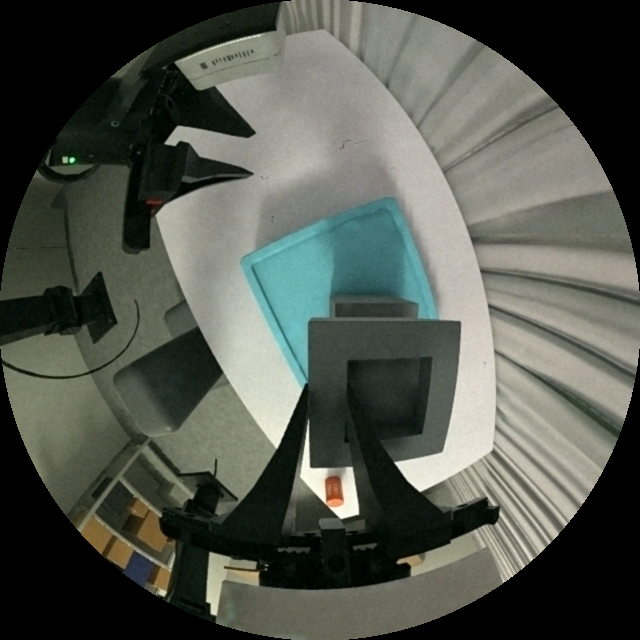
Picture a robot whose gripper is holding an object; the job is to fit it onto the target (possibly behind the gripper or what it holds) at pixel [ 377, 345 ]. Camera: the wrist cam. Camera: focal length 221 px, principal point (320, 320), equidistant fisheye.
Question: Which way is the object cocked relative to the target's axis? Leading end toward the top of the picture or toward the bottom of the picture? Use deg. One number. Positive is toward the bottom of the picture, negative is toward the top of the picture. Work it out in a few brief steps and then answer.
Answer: Leading end at (361, 367)
50 mm back along its center line: (375, 385)
If it were straight, that would be at (375, 396)
The difference has a component of 11.0 px toward the top of the picture
At about 1.24 px/mm, that's 11.0 / 1.24 = 8.9 mm
Its back end leans asin(8.9 / 50) = 10° that way, so its leading end points toward the bottom of the picture
Answer: 10
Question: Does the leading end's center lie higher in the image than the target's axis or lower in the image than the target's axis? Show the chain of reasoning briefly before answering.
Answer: Leading end at (361, 367), target at (377, 345)
Gap along the axis ≈ 34.5 mm
Pushed straight on, it lands at (354, 354)
Its miss has a component of 7.5 px toward the bottom of the picture
Scale that way ≈ 0.9 px/mm
Offset = 7.5 / 0.9 = 8.3 mm
Answer: lower
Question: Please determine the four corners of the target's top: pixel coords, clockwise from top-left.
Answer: (334, 303), (419, 303), (410, 380), (333, 386)
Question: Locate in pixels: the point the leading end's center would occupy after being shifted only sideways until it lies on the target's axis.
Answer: (387, 358)
